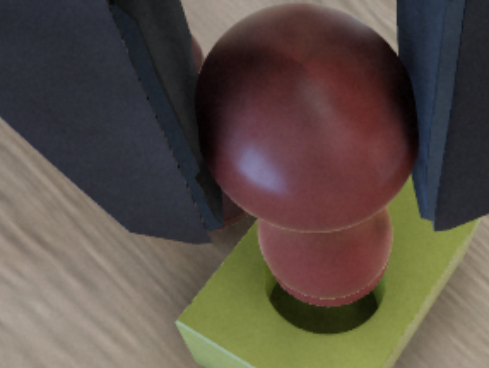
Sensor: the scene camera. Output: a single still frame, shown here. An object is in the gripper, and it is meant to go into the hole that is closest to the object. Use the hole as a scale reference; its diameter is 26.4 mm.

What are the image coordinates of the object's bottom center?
(328, 247)
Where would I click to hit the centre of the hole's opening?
(325, 277)
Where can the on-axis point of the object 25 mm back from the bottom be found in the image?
(320, 193)
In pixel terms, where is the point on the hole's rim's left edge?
(263, 272)
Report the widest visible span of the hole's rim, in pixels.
123
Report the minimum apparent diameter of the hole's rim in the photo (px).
110
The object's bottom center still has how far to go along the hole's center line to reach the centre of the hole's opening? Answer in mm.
13.3 mm
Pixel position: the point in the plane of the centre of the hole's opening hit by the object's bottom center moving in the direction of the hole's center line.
(326, 277)
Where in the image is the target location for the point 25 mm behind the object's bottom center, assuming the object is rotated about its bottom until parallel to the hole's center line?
(332, 171)
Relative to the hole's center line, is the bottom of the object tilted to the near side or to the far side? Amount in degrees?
9° to the far side
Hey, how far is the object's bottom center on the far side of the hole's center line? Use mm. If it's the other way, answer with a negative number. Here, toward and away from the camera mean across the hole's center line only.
0.1
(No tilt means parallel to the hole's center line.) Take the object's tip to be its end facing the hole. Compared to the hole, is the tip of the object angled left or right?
Right.
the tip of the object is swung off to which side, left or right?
right
